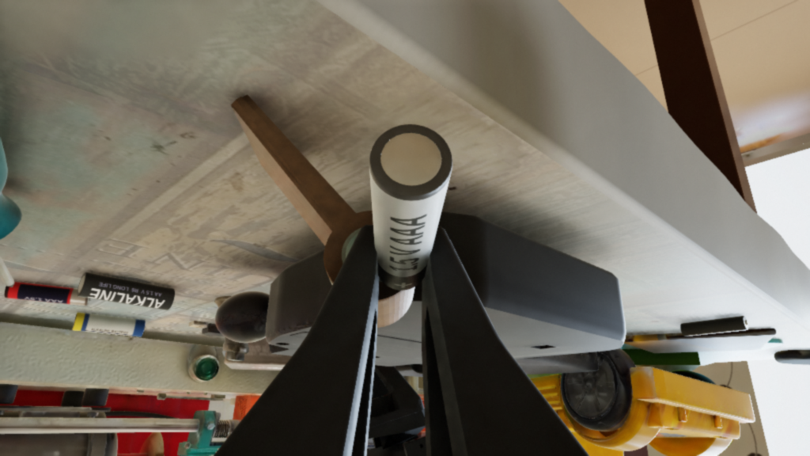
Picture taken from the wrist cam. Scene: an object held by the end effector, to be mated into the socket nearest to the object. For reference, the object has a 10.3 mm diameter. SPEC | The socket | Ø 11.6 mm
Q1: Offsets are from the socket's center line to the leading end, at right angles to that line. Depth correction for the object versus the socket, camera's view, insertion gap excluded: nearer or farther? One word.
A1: farther
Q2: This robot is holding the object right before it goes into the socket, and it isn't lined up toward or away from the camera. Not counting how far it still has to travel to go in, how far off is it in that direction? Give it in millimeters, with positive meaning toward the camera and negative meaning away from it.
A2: +5 mm
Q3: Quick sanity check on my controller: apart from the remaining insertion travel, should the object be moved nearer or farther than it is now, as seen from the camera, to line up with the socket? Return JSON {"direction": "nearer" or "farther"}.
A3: {"direction": "farther"}
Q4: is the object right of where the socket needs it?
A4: yes
